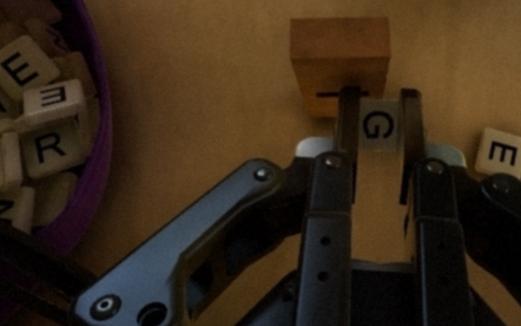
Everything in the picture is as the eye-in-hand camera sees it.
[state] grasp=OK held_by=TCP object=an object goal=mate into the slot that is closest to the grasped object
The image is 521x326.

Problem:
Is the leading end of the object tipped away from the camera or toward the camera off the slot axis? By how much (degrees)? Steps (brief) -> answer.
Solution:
If it were straight, the object would be seen about 73° from end-on
It's seen about 88° from end-on
Its back end leans 88 - 73 = 15° away from the camera, so its leading end points toward the camera
Final answer: 15 deg toward
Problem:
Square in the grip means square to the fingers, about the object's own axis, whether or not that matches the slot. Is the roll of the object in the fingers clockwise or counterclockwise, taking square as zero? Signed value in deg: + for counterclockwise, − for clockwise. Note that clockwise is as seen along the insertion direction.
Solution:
9
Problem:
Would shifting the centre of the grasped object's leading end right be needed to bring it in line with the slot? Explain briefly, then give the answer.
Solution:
Leading end at (379, 99), slot at (342, 94)
Gap along the axis ≈ 3.0 mm
Pushed straight in, it lands at (379, 91)
Its miss has a component of 36.8 px right
Scale that way ≈ 2.62 px/mm
Offset = 36.8 / 2.62 = 14.0 mm
Final answer: No
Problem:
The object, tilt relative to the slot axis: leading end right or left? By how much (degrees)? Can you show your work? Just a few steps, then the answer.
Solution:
Leading end at (379, 99)
10 mm back along its center line: (378, 125)
If it were straight, that would be at (380, 125)
The difference has a component of 1.7 px left
At about 2.67 px/mm, that's 1.7 / 2.67 = 0.6 mm
Its back end leans asin(0.6 / 10) = 3° that way, so its leading end points right
Final answer: 3 deg right
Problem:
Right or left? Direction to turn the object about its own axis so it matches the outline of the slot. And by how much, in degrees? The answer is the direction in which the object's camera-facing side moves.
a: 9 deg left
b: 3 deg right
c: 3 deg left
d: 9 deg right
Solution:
d
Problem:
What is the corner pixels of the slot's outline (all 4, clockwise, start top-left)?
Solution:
(314, 92), (369, 91), (369, 96), (315, 97)
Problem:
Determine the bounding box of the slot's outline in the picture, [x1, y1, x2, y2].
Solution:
[314, 91, 369, 97]
